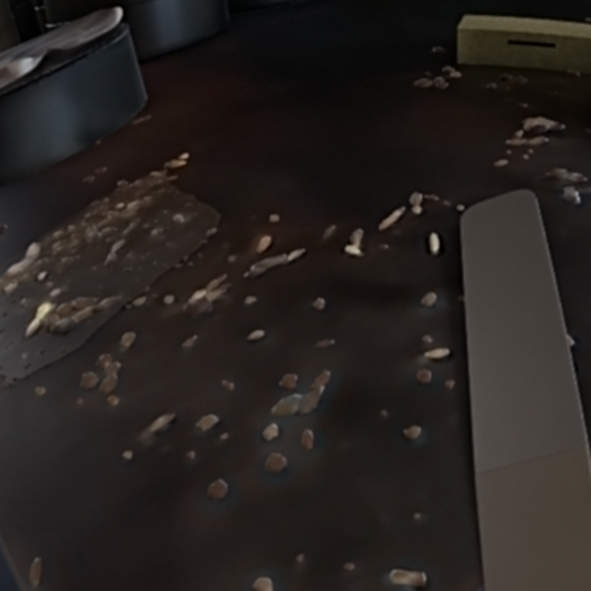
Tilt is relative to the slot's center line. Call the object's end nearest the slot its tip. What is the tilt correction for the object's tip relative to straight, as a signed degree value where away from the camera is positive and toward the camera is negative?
+4°
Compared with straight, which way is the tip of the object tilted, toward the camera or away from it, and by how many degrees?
Toward the camera, 4°
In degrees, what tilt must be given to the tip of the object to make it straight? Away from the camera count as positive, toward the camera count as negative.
+4°
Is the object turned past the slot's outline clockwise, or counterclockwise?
counterclockwise
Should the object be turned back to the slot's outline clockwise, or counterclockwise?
clockwise
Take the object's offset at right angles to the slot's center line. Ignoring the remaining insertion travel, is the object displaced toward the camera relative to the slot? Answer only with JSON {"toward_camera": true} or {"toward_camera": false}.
{"toward_camera": true}
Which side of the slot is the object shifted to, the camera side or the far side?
The camera side, 2.0 mm.
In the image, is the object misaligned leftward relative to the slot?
Yes
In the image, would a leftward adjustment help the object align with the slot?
No
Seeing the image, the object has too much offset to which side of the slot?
The left
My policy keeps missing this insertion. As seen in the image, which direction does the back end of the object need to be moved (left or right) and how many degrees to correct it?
Left, 10 degrees
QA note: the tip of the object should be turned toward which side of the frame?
Right
